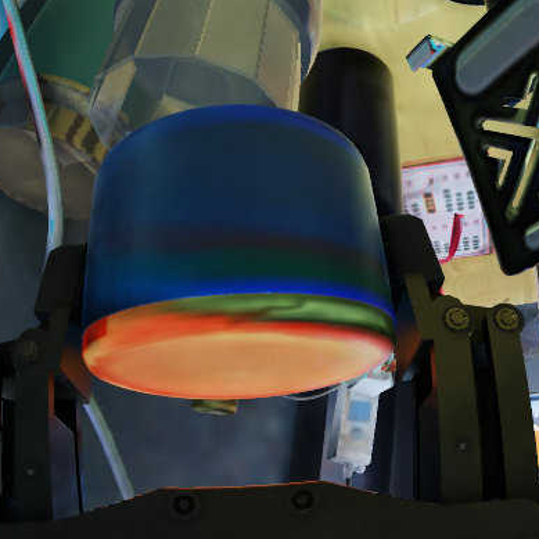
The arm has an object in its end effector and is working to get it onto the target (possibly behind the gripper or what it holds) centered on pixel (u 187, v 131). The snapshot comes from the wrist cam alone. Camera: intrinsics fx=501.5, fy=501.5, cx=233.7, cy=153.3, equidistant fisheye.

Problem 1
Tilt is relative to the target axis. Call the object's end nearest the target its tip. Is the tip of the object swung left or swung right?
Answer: It's swung left.

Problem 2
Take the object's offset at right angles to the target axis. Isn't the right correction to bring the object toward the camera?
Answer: No

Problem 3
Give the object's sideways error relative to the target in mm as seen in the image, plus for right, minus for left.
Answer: +14.1 mm

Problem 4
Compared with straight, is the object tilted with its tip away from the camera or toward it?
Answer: It's tilted with its tip away from the camera.
